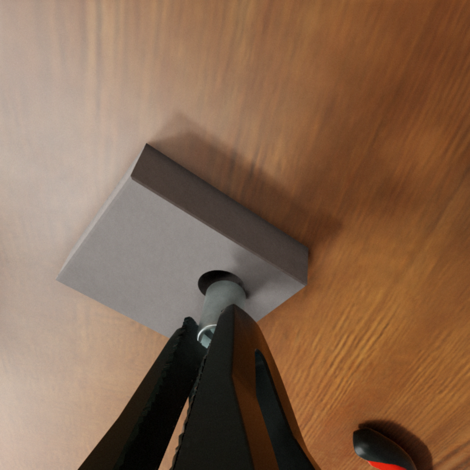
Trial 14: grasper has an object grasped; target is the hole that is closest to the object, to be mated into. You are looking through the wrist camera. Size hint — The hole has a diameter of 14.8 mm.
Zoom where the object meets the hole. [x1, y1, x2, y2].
[160, 220, 280, 340]
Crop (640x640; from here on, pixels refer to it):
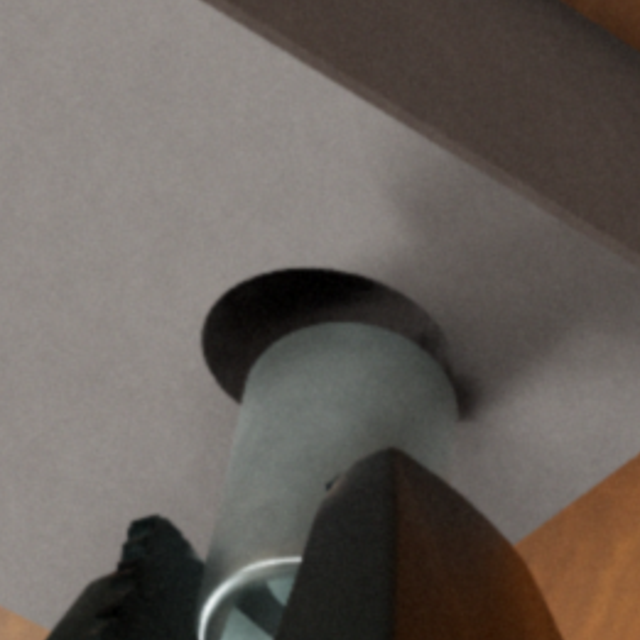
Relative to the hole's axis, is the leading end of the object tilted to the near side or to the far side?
far side
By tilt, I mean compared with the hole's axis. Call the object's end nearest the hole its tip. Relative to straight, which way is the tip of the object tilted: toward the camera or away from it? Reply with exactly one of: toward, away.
away
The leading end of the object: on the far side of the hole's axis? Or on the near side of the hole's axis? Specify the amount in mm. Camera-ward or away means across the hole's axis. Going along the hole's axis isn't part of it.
1.6 mm to the far side
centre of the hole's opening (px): (327, 356)
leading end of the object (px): (351, 403)
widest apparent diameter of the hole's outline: 255 px
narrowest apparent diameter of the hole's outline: 167 px
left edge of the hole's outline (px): (201, 332)
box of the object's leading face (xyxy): [245, 316, 458, 486]
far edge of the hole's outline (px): (312, 436)
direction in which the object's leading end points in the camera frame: [0.09, -0.51, 0.85]
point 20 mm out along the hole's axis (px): (270, 639)
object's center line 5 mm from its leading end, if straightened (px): (338, 469)
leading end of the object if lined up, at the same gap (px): (322, 379)
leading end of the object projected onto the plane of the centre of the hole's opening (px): (355, 380)
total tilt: 11°
